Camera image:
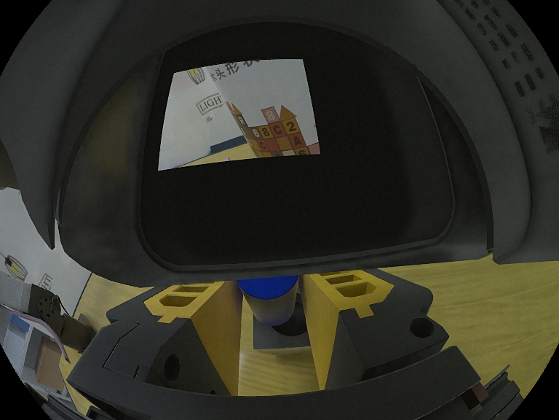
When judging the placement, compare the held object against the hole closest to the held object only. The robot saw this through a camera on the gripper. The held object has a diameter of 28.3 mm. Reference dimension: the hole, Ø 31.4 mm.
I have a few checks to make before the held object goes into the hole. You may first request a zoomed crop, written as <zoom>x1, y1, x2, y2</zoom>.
<zoom>210, 240, 340, 370</zoom>
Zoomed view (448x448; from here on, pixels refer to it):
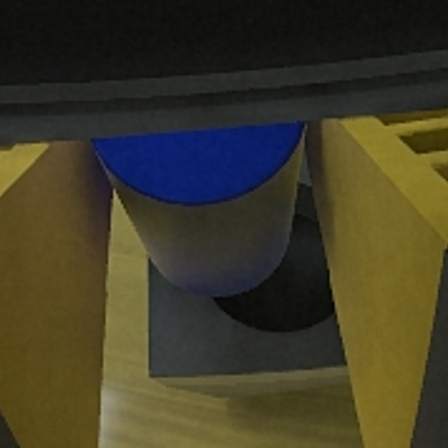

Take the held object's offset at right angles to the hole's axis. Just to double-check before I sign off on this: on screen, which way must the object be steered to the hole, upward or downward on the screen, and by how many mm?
Downward, 5 mm

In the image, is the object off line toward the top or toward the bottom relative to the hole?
Toward the top

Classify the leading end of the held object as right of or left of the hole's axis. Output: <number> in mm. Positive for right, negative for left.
-12

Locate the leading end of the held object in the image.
[216, 227]

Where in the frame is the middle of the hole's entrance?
[280, 254]

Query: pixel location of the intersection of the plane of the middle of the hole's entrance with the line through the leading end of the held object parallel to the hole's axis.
[217, 230]

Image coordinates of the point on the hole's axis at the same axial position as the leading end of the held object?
[280, 252]

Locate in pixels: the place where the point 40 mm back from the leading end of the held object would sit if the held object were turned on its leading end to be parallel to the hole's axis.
[202, 152]

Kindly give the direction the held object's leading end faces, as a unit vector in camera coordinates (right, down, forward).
[0.02, 0.67, 0.74]

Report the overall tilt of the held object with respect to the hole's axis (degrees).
0°
